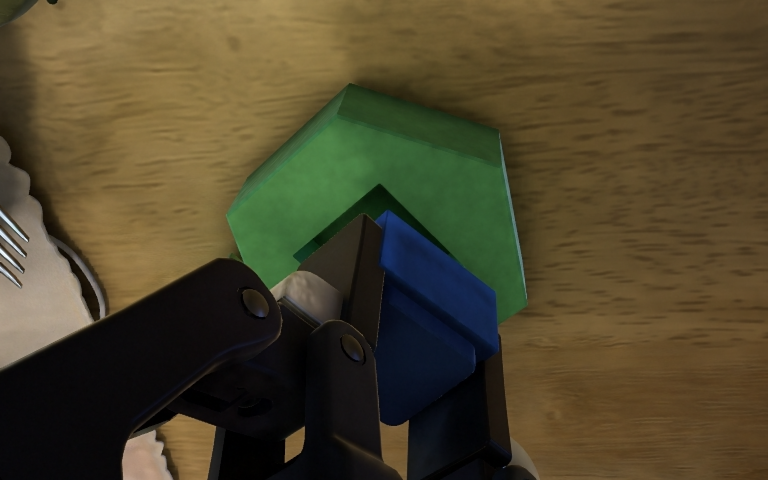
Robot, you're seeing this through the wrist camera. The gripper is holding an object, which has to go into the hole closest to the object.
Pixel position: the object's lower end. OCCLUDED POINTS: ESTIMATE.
(395, 292)

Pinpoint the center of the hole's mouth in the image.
(378, 262)

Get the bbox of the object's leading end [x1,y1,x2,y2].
[297, 208, 496, 365]

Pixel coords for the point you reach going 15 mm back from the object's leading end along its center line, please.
(390, 337)

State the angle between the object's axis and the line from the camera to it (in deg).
39

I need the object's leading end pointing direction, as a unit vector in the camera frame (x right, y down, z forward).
[0.08, -0.57, 0.82]

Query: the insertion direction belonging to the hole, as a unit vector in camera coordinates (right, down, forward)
[0.09, -0.50, 0.86]

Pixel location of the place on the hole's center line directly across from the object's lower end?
(365, 328)

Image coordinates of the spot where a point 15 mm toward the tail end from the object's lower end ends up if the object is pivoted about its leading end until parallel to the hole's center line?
(390, 332)

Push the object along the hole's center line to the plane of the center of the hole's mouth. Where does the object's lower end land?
(404, 228)

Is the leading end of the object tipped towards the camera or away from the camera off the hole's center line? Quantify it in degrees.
5° towards

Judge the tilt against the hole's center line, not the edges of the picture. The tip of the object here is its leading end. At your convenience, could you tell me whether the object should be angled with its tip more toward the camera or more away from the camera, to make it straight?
Away

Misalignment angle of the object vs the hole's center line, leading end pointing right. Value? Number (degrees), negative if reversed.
-1

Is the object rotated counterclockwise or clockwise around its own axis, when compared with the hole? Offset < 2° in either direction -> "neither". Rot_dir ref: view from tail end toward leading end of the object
counterclockwise

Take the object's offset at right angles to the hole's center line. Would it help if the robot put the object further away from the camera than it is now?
Yes

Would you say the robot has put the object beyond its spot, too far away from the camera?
No

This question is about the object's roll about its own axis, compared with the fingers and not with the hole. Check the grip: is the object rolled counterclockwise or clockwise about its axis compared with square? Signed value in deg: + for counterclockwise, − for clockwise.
5

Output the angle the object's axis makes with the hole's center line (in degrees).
5
